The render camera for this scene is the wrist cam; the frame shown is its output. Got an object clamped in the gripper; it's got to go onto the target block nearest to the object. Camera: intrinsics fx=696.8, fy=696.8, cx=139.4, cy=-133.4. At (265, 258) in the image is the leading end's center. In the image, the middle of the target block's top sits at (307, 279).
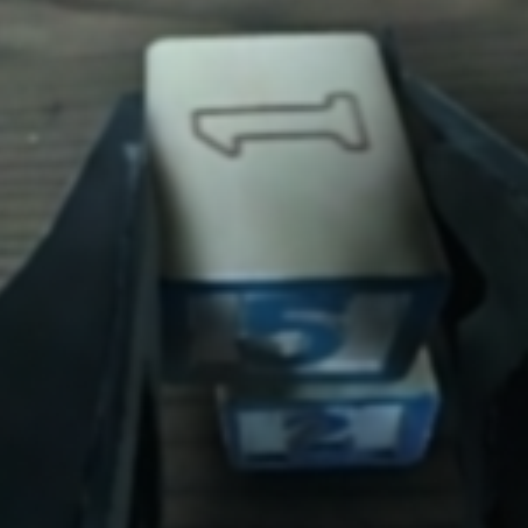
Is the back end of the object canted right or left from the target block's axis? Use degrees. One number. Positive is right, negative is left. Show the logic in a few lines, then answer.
Leading end at (265, 258)
20 mm back along its center line: (273, 184)
If it were straight, that would be at (260, 181)
The difference has a component of 12.4 px right
At about 8.25 px/mm, that's 12.4 / 8.25 = 1.5 mm
Its back end leans asin(1.5 / 20) = 4° that way, so its leading end points left
So: 4
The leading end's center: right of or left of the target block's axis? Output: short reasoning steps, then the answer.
Leading end at (265, 258), target block at (307, 279)
Gap along the axis ≈ 11.2 mm
Pushed straight on, it lands at (267, 294)
Its miss has a component of 40.6 px left
Scale that way ≈ 6.82 px/mm
Offset = 40.6 / 6.82 = 6.0 mm
So: Left
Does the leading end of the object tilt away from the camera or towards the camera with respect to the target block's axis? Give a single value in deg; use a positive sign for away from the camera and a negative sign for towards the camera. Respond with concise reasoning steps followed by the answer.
If it were straight, the object would be seen about 25° from end-on
It's seen about 24° from end-on
Its back end leans 25 - 24 = 1° towards the camera, so its leading end points away from the camera
So: 1
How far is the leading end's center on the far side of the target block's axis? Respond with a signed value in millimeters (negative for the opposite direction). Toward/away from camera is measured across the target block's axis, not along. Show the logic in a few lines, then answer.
Leading end at (265, 258), target block at (307, 279)
Gap along the axis ≈ 11.2 mm
Pushed straight on, it lands at (267, 294)
Its miss has a component of 19.1 px towards the camera
Scale that way ≈ 7.13 px/mm
Offset = 19.1 / 7.13 = 2.7 mm
So: -2.7
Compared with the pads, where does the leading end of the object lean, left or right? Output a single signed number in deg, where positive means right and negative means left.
0
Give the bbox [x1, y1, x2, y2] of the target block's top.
[206, 177, 439, 405]
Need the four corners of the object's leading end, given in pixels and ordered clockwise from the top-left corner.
(158, 160), (348, 155), (404, 386), (161, 388)
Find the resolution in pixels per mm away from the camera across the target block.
7.0
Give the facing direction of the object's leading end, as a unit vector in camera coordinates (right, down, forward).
[0.06, 0.80, 0.60]
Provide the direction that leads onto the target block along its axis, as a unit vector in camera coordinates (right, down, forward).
[0.13, 0.80, 0.58]
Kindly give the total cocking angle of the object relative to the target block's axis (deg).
4°
